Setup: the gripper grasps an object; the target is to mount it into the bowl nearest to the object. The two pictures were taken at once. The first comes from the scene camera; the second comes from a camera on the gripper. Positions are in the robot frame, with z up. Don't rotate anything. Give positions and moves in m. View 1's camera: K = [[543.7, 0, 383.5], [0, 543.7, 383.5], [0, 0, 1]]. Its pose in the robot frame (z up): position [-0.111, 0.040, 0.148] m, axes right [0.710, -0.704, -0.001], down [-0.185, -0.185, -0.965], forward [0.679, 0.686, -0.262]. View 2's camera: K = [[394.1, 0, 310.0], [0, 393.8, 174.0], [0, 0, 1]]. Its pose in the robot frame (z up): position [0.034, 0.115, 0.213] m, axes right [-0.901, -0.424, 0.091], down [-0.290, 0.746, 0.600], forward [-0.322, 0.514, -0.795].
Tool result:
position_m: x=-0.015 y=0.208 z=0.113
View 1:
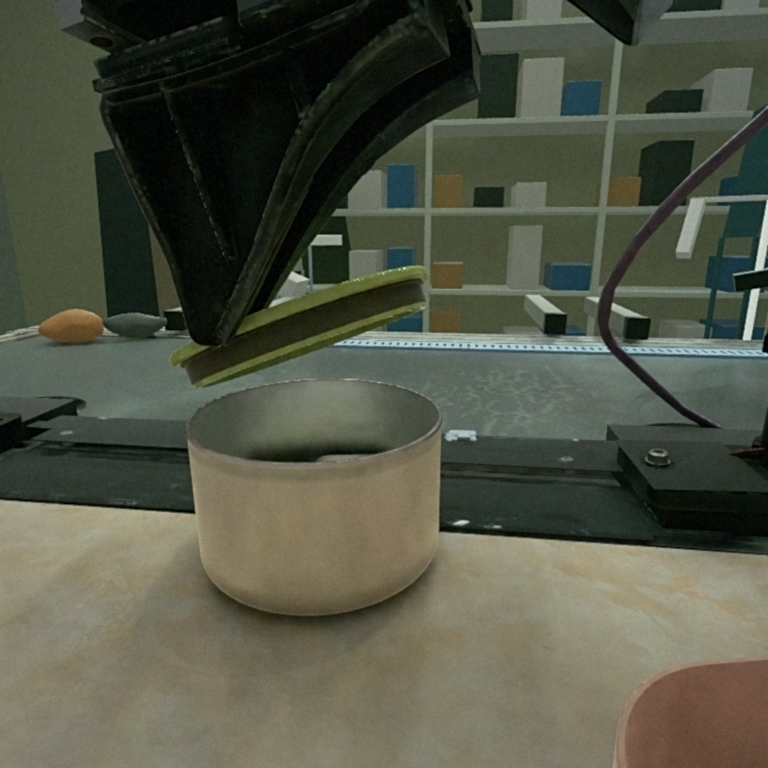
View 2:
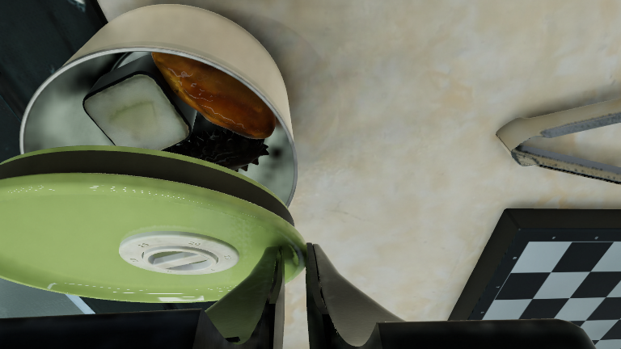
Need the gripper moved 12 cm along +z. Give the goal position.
x=-0.015 y=0.208 z=0.233
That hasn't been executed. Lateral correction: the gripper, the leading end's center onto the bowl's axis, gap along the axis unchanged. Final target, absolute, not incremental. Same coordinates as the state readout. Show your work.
Now at x=-0.015 y=0.208 z=0.113
Move by x=0.000 y=-0.001 z=0.000
x: -0.015 + 0.000 = -0.015
y: 0.208 - 0.001 = 0.207
z: 0.113 + 0.000 = 0.113
Final answer: x=-0.015 y=0.207 z=0.113
